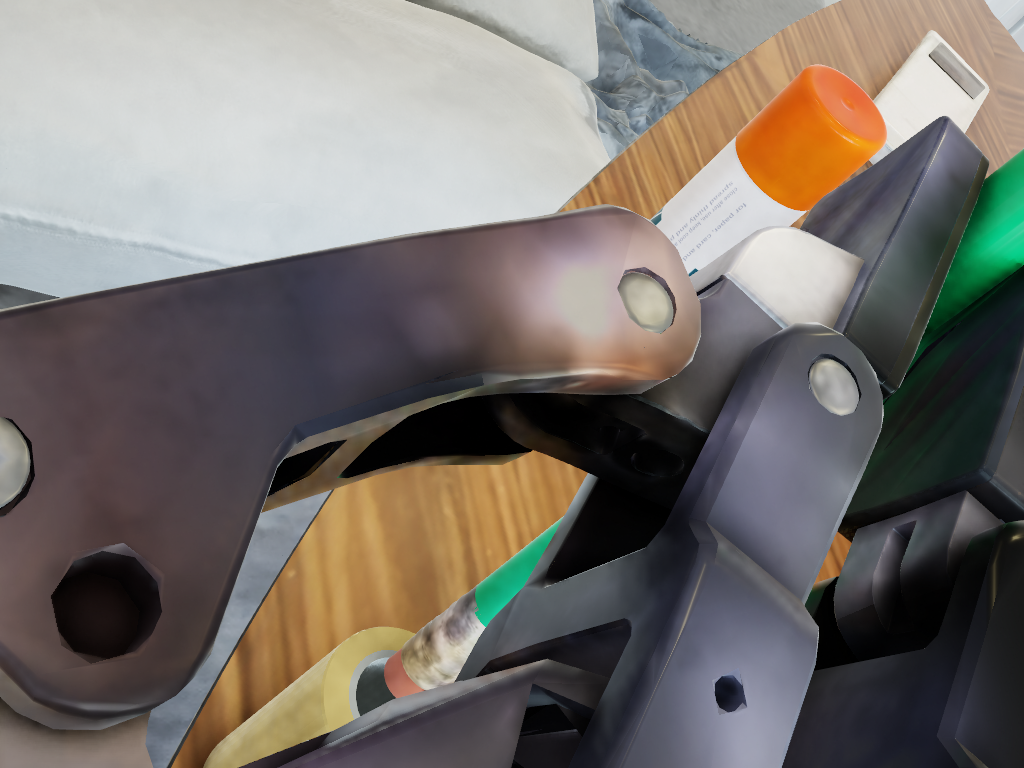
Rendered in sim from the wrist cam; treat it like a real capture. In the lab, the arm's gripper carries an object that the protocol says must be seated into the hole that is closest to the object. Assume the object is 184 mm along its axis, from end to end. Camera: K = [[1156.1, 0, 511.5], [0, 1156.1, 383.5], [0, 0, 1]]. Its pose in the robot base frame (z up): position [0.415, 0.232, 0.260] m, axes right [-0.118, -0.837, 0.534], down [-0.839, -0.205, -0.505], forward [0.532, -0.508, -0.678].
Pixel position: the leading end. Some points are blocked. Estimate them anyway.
(403, 681)

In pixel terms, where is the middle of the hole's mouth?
(397, 703)

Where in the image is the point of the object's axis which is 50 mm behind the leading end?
(601, 525)

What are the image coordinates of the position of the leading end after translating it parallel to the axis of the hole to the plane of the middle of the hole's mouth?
(400, 684)

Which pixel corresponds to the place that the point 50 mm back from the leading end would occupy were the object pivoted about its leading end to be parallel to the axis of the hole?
(581, 557)

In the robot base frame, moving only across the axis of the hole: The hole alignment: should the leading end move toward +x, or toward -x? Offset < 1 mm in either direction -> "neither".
-x

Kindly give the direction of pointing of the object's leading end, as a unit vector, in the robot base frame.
[-0.11, 0.10, -0.99]

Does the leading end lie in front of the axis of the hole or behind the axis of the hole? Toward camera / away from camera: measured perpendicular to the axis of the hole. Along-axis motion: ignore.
Behind

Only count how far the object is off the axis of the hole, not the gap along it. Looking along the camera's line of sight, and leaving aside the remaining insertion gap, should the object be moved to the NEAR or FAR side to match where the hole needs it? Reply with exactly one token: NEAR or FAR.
NEAR

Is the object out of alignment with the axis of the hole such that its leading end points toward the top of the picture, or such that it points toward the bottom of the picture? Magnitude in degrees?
Down, 2°

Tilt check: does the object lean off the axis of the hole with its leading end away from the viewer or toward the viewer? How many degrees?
Toward, 8°

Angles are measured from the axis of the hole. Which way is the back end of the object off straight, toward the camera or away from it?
Away from the camera, by 8°.

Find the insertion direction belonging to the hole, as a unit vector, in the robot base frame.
[0.00, 0.00, -1.00]
